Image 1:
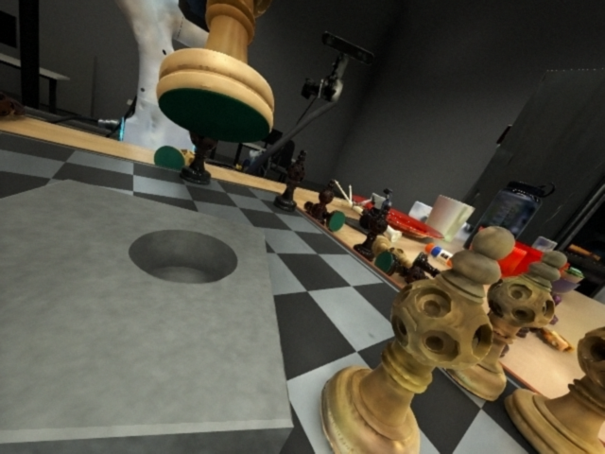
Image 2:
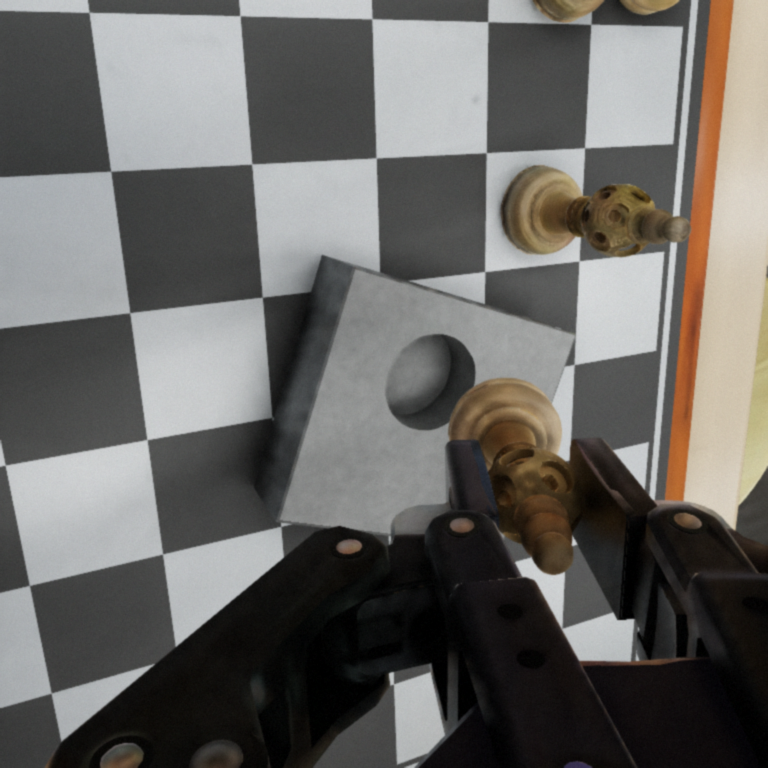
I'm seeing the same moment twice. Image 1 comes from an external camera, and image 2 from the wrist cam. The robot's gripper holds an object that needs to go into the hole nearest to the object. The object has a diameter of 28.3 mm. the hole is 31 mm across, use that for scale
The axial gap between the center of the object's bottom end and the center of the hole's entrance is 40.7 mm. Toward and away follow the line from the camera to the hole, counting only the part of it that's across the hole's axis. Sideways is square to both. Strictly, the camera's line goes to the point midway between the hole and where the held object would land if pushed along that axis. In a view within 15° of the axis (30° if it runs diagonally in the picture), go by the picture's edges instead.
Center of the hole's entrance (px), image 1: (189, 252)
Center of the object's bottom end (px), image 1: (218, 122)
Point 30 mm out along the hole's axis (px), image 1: (211, 162)
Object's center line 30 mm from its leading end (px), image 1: (230, 12)
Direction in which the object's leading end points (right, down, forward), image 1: [-0.10, 0.99, -0.02]
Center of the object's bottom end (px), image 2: (501, 426)
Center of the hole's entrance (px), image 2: (431, 382)
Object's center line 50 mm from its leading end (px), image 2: (533, 518)
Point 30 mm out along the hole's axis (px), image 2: (481, 412)
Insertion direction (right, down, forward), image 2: [-0.40, -0.27, 0.87]
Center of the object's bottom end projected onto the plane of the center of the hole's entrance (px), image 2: (431, 384)
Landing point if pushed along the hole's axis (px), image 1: (188, 252)
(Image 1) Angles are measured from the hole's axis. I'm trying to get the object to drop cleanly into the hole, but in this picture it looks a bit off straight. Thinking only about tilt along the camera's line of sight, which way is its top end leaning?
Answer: Away from the camera
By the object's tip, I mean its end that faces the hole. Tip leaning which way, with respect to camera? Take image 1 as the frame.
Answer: Toward the camera.
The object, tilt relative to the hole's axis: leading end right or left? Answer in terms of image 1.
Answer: Right
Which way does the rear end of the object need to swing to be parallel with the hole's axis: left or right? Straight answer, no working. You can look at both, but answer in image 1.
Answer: Right
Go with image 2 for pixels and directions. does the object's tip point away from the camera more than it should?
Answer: yes
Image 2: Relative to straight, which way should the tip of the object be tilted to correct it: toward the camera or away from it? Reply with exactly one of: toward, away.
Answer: toward
